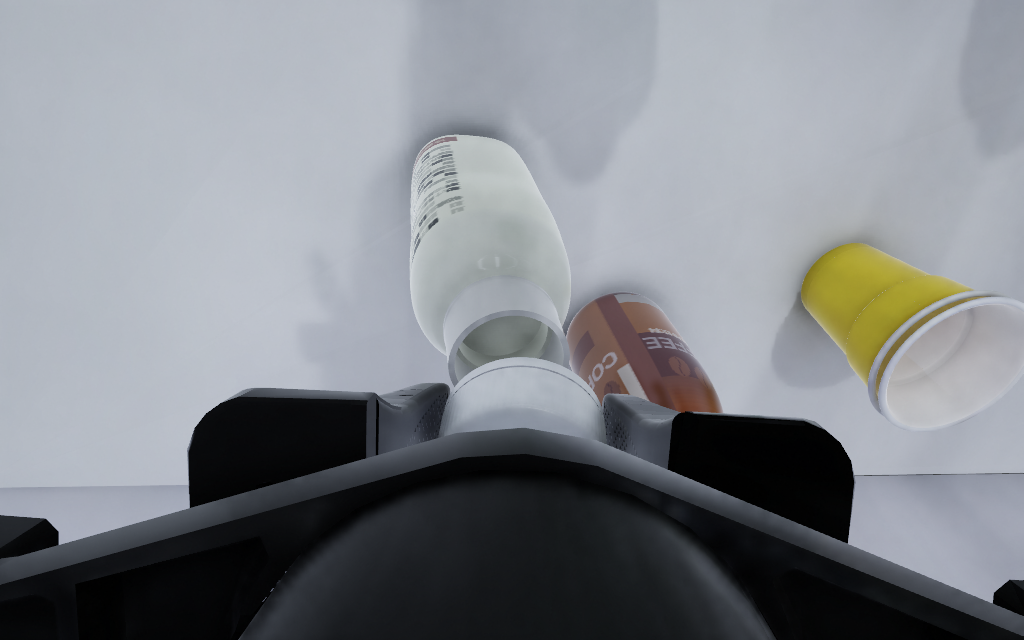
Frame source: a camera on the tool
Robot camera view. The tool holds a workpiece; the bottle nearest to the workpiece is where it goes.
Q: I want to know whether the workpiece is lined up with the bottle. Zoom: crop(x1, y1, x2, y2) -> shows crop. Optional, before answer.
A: crop(370, 290, 650, 570)
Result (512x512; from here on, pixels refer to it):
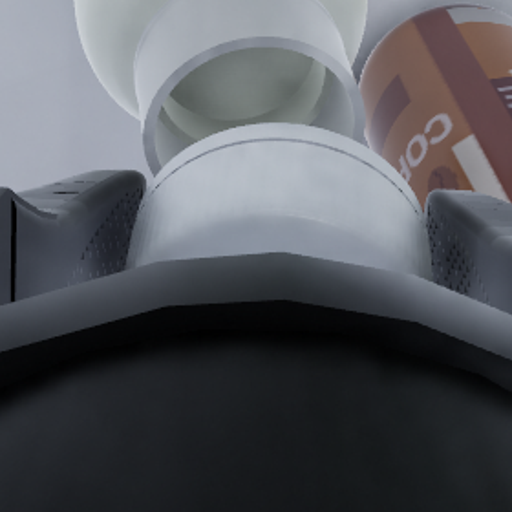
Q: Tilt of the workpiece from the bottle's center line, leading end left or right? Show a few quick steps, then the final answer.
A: Leading end at [280, 249]
10 mm back along its center line: [277, 299]
If it were straight, that would be at [293, 303]
The difference has a component of 14.7 px left
At about 8.07 px/mm, that's 14.7 / 8.07 = 1.8 mm
Its tail end leans asin(1.8 / 10) = 10° that way, so its leading end points right
Answer: right
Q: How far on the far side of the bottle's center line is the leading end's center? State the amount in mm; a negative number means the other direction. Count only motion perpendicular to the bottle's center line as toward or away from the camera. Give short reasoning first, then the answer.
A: Leading end at [280, 249], bottle at [255, 133]
Gap along the axis ≈ 22.7 mm
Pushed straight on, it lands at [256, 147]
Its miss has a component of 14.3 px away from the camera
Scale that way ≈ 5.4 px/mm
Offset = 14.3 / 5.4 = 2.6 mm
Answer: 2.6
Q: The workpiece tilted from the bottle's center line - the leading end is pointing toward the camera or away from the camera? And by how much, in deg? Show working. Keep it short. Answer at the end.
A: If it were straight, the workpiece would be seen about 43° from end-on
It's seen about 38° from end-on
Its tail end leans 43 - 38 = 5° toward the camera, so its leading end points away from the camera
Answer: away, 5°
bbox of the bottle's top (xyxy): [141, 35, 365, 221]
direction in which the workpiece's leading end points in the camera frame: [0.06, -0.46, 0.89]
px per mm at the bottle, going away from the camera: 5.4
